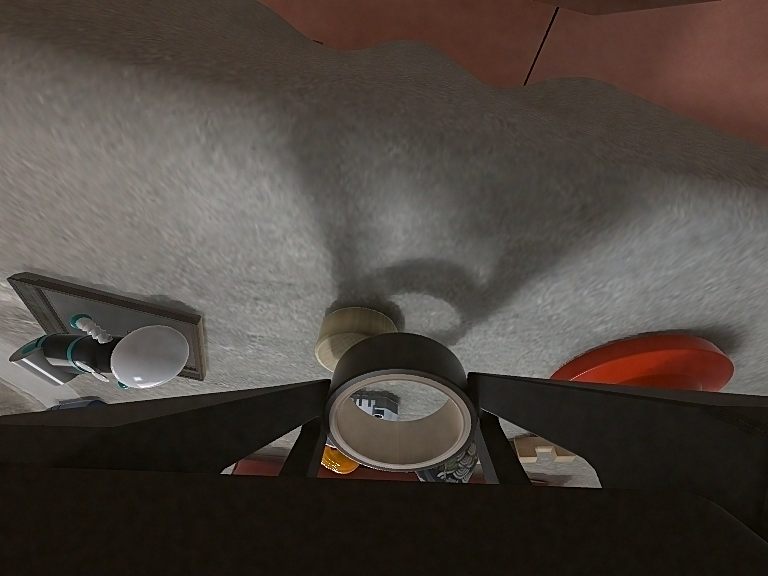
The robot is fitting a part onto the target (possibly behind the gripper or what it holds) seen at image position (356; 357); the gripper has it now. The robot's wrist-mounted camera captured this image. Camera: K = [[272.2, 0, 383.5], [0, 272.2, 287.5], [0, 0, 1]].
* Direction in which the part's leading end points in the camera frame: [0.05, -0.45, 0.89]
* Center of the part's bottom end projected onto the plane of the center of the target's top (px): (398, 365)
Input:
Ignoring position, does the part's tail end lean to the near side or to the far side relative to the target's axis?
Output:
Near side
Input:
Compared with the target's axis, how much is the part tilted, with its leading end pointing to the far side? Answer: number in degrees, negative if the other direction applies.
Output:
15
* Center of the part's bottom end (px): (398, 385)
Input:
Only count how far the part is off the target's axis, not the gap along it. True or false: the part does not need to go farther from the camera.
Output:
True
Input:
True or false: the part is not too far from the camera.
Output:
False
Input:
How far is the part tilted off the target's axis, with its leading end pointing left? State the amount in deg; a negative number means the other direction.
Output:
-1
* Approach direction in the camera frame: [0.04, -0.67, 0.74]
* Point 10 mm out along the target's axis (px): (353, 381)
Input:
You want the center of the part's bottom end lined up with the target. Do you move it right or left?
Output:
Left
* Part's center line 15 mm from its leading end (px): (399, 421)
